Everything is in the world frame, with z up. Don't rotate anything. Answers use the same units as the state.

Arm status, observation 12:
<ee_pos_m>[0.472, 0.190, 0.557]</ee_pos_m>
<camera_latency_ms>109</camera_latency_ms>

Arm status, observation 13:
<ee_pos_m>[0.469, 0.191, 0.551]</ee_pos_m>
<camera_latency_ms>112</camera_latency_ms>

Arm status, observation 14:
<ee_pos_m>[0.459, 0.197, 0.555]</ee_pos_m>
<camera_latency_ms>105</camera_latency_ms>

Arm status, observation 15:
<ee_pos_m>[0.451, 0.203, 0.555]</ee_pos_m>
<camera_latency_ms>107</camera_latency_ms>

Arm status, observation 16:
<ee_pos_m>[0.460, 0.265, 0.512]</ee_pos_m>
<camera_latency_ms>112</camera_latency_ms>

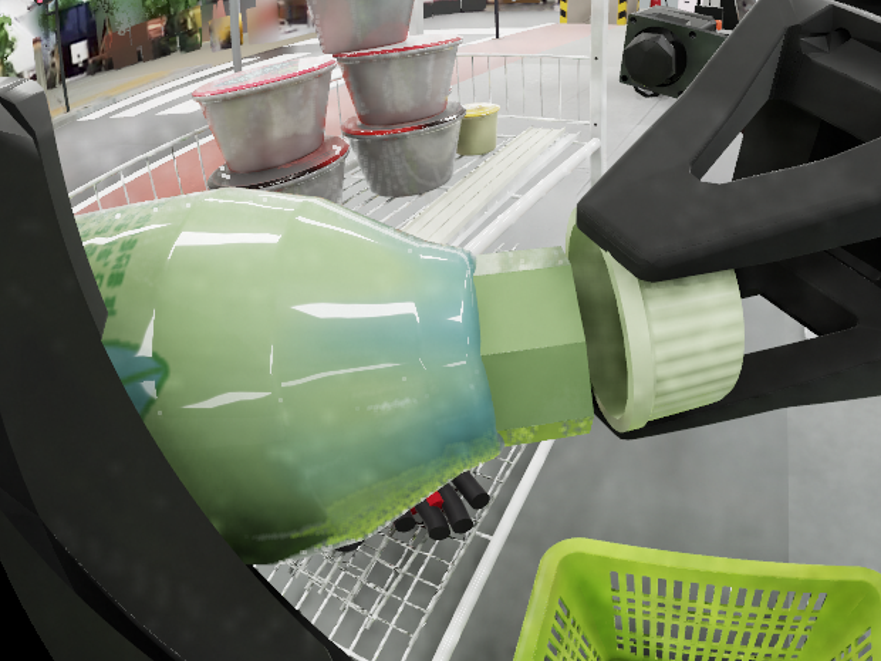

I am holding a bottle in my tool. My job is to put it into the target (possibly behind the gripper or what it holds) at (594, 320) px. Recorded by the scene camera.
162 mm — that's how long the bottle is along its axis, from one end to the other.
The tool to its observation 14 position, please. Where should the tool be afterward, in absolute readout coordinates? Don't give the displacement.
[0.459, 0.197, 0.555]
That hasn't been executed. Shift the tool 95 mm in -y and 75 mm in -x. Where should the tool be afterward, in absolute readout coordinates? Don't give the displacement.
[0.385, 0.170, 0.512]
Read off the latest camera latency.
112 ms
